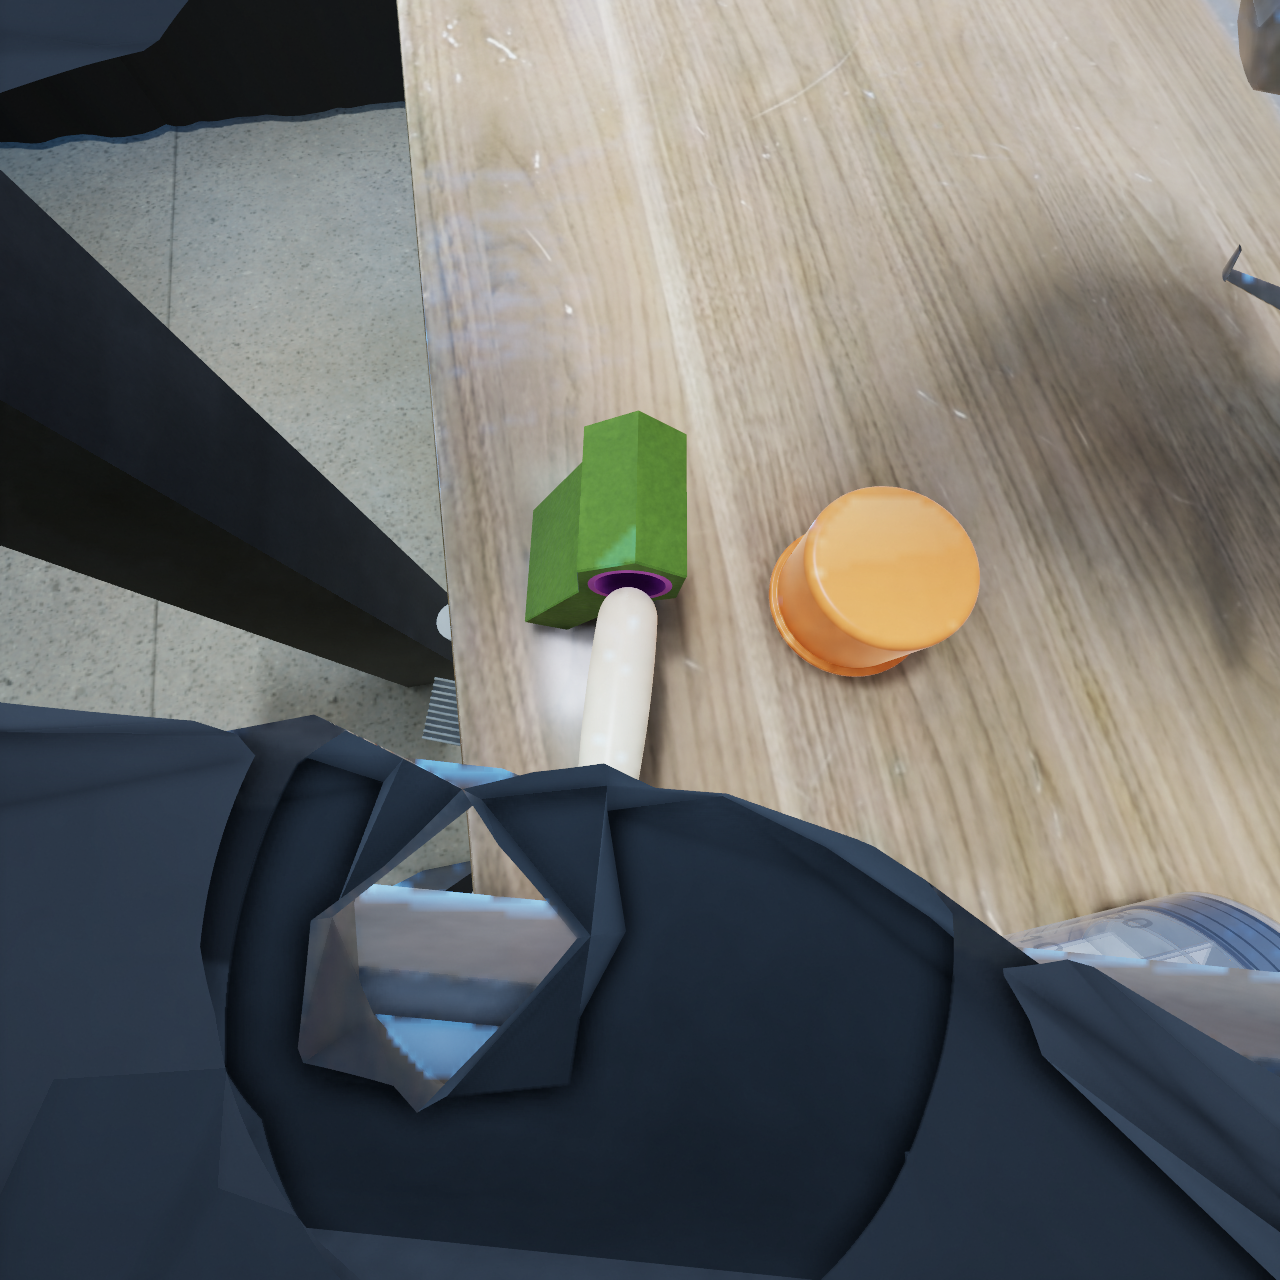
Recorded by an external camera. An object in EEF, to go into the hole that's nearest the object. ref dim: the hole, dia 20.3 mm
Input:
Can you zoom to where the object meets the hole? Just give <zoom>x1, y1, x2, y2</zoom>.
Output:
<zoom>500, 480, 760, 740</zoom>
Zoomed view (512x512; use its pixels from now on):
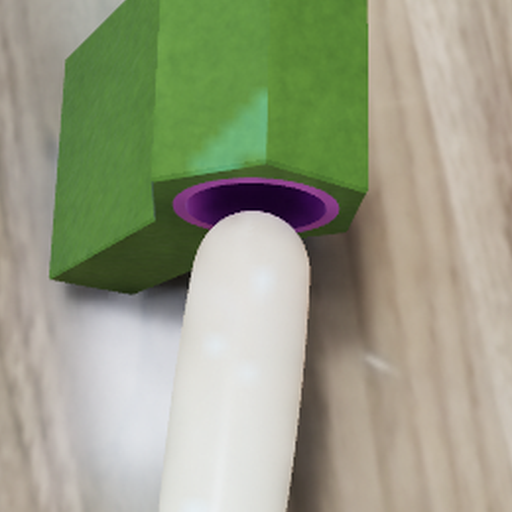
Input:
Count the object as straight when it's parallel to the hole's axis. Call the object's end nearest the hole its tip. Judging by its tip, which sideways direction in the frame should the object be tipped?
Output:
Left
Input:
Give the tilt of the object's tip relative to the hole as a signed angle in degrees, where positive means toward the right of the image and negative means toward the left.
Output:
+5°
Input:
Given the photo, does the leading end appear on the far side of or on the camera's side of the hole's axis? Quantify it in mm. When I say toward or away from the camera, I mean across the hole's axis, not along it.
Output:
0.1 mm to the camera's side
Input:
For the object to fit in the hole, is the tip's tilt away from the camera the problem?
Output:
Yes
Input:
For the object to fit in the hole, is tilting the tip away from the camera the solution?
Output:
No
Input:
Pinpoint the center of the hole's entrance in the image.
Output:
[255, 209]
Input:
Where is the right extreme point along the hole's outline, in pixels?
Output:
[326, 210]
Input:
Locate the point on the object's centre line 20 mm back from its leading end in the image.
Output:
[242, 345]
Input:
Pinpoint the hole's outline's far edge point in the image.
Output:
[255, 231]
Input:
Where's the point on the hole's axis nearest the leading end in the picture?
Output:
[255, 221]
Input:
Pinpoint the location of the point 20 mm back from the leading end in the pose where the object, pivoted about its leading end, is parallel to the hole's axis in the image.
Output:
[254, 357]
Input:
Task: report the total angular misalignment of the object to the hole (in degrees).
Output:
15
